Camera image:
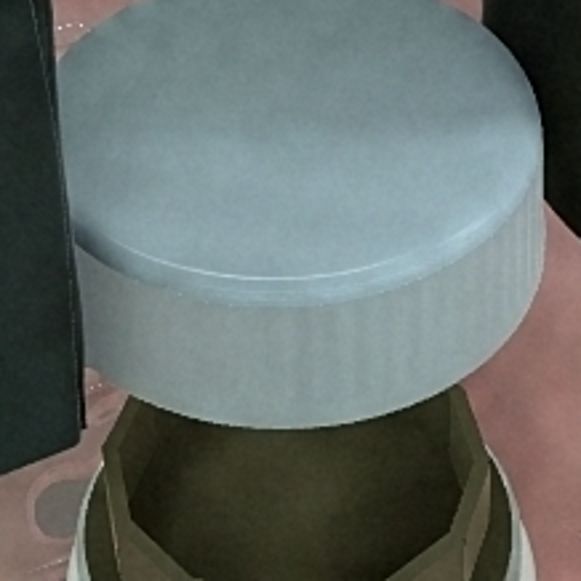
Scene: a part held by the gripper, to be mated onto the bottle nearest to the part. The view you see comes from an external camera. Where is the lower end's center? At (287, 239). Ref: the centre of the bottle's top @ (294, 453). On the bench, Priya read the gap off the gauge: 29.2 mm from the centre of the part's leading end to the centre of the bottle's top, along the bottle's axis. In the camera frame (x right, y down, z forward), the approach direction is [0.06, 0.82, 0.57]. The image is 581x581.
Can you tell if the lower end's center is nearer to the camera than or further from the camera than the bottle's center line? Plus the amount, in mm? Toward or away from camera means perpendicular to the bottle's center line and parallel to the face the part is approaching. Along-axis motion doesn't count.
5.1 mm nearer
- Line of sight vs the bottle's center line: 42 degrees
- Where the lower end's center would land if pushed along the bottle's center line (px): (300, 499)
